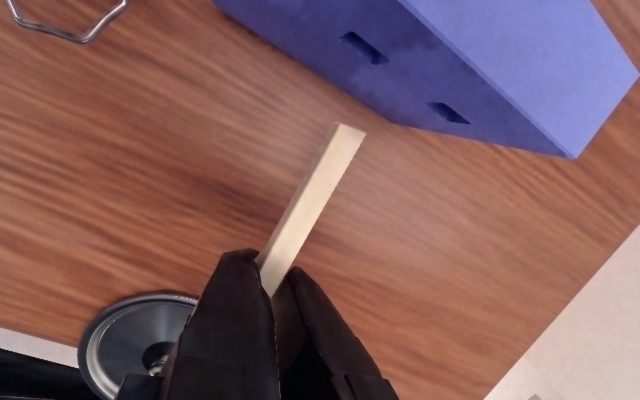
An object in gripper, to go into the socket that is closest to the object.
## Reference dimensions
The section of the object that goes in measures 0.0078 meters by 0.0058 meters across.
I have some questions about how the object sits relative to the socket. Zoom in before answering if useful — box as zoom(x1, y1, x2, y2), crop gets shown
zoom(220, 0, 480, 260)
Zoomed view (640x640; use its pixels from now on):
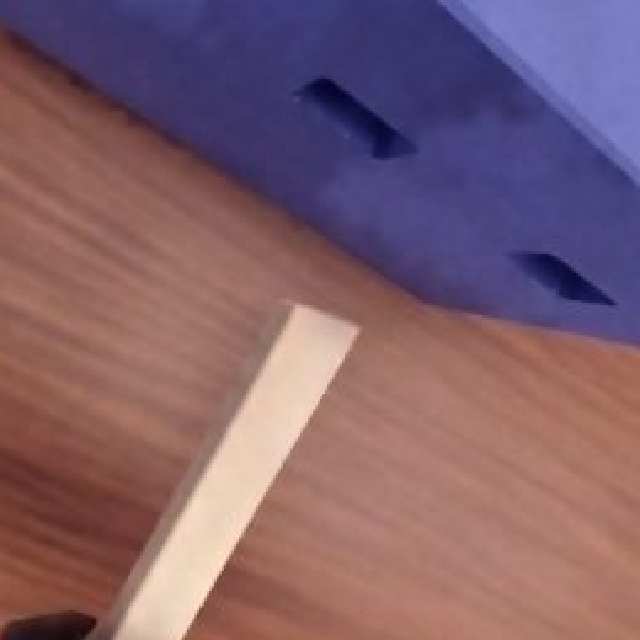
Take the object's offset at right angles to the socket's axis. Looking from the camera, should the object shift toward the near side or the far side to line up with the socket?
Far side
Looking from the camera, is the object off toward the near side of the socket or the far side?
Near side
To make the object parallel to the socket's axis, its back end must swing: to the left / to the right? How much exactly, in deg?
left, 0.4 degrees
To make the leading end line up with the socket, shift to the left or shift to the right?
left
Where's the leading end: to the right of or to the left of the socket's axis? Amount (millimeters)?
right, 6.5 mm
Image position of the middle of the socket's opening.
x=353, y=122
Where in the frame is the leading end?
x=324, y=307
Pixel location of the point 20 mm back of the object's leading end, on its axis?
x=233, y=475
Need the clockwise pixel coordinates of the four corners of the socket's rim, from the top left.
x=289, y=95, x=324, y=74, x=422, y=151, x=377, y=161
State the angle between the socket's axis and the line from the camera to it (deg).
72.2 degrees
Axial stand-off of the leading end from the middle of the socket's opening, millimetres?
18.2 mm
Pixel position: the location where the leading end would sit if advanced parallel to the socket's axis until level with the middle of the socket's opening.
x=418, y=137
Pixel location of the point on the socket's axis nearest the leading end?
x=269, y=281
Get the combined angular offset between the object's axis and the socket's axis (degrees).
1.9 degrees
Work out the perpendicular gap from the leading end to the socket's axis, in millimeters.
8.5 mm
